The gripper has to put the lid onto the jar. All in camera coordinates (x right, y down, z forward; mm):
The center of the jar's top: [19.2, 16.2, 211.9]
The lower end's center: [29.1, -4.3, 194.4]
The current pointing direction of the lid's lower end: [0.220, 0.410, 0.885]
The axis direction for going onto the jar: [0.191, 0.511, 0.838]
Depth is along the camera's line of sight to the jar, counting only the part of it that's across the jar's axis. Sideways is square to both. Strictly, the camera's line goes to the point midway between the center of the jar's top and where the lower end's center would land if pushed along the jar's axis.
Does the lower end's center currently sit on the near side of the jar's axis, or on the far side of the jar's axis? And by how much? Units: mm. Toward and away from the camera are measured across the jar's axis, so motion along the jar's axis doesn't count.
Far side, 7 mm

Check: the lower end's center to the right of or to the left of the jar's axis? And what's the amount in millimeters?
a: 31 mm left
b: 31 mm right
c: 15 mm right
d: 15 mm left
c

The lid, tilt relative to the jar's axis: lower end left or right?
Right

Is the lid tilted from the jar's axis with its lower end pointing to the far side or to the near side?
Far side
